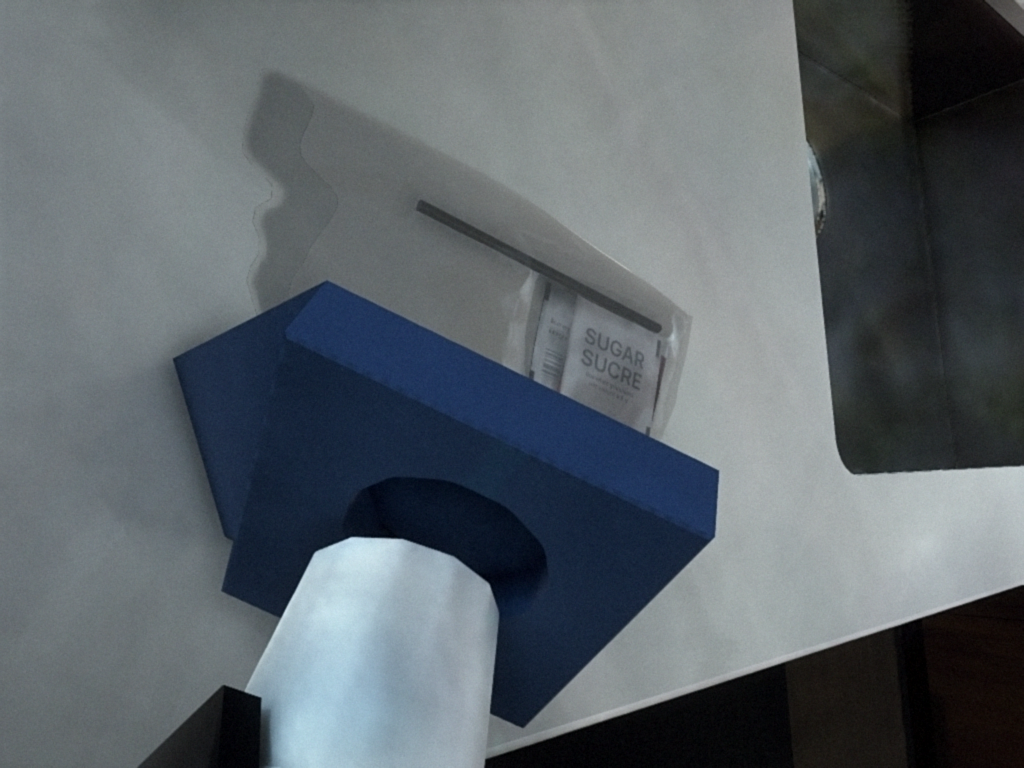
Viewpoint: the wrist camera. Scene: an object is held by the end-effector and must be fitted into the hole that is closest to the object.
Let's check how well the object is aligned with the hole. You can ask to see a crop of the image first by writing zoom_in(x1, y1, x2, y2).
zoom_in(200, 338, 630, 768)
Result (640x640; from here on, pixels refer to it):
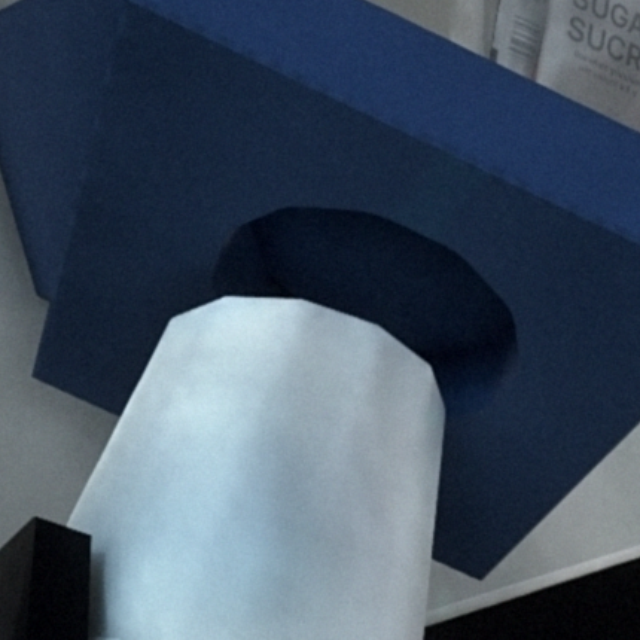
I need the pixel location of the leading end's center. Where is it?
(302, 375)
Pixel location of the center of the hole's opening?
(363, 322)
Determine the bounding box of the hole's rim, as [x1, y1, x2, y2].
[211, 206, 519, 422]
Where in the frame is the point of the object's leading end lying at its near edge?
(332, 302)
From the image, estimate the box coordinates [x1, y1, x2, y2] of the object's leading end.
[160, 291, 445, 447]
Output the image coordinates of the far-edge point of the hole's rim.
(327, 403)
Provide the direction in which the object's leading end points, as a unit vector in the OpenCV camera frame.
[0.15, -0.70, 0.70]
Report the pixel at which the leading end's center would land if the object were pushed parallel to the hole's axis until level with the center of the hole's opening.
(310, 356)
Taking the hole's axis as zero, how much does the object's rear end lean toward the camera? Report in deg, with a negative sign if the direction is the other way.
-4
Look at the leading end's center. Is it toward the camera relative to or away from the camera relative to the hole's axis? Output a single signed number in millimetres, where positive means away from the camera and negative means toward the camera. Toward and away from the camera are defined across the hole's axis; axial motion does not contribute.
11
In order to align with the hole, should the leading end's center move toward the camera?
yes
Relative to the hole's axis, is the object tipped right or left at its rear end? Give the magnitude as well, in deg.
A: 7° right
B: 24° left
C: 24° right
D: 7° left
A
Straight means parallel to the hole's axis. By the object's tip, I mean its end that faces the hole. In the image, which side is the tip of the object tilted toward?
Left
